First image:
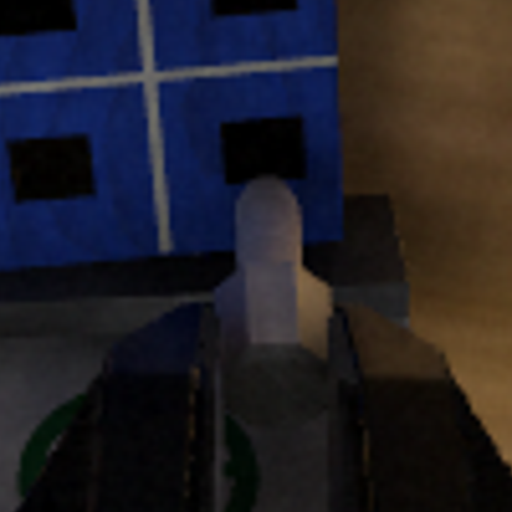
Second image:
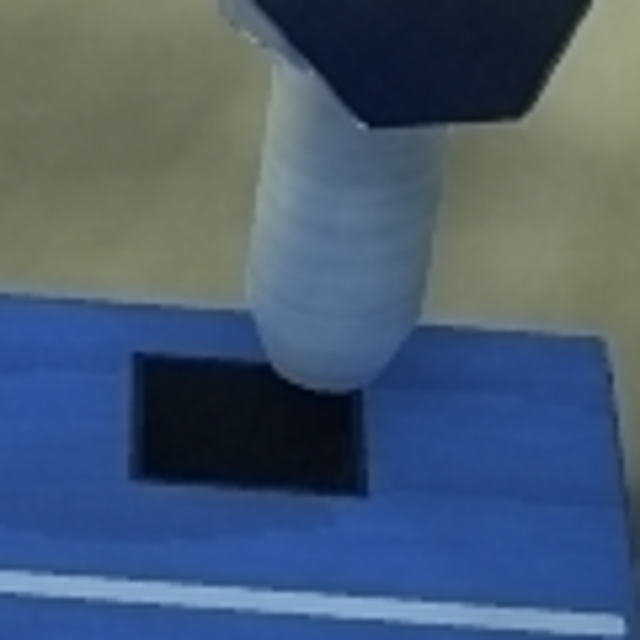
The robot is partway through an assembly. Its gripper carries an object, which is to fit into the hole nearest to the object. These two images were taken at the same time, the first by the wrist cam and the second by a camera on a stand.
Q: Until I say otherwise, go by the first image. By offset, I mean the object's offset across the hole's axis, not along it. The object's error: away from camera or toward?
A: Away from the camera.
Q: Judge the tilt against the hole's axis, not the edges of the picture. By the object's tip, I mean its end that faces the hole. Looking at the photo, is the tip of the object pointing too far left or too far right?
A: It's pointing too far right.
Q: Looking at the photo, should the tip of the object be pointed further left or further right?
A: It should be pointed further left.
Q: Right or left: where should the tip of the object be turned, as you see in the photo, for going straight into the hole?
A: left
